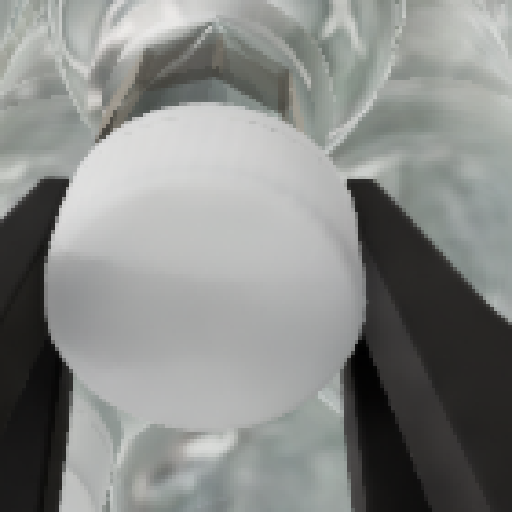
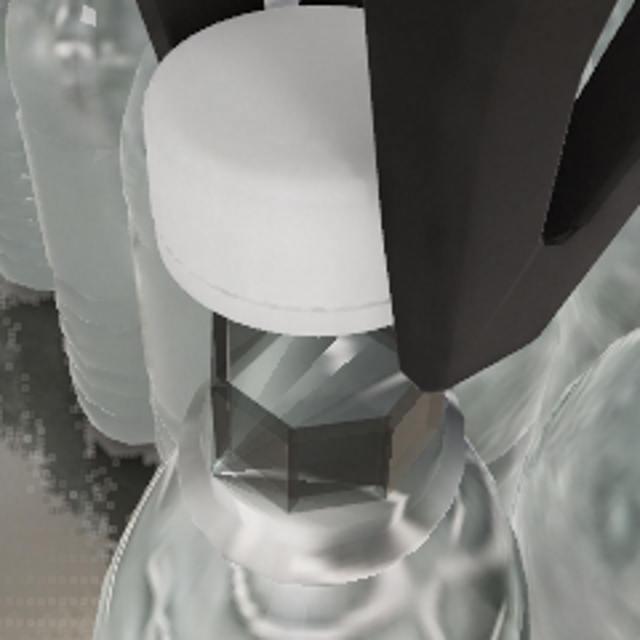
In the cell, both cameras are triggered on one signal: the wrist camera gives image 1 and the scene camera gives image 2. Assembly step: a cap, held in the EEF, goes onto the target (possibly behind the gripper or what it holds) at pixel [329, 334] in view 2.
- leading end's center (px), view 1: (209, 232)
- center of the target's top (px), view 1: (200, 163)
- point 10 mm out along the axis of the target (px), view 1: (193, 208)
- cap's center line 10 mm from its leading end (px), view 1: (204, 289)
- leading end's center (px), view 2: (325, 213)
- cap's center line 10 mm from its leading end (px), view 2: (327, 121)
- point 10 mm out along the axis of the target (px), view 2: (331, 259)
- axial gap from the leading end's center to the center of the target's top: 0.014 m
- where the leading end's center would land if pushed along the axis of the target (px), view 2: (322, 320)
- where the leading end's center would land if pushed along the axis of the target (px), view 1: (217, 168)
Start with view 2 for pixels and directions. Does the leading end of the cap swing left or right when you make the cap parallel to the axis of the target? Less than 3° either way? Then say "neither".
neither
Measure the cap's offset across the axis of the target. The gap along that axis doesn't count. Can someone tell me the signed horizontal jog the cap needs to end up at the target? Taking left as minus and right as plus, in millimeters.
+1 mm
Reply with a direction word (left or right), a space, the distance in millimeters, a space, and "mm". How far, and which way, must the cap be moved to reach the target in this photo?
right 1 mm
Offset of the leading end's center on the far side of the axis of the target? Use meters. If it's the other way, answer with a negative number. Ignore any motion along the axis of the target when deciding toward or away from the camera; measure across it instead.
+0.002
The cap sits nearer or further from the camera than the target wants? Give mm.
Further, 2 mm.
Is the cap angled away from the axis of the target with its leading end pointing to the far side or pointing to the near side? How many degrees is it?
1° to the near side
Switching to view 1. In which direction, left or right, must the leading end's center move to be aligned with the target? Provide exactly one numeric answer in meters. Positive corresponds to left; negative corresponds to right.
+0.002
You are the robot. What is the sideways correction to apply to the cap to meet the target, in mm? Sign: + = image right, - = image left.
-2 mm
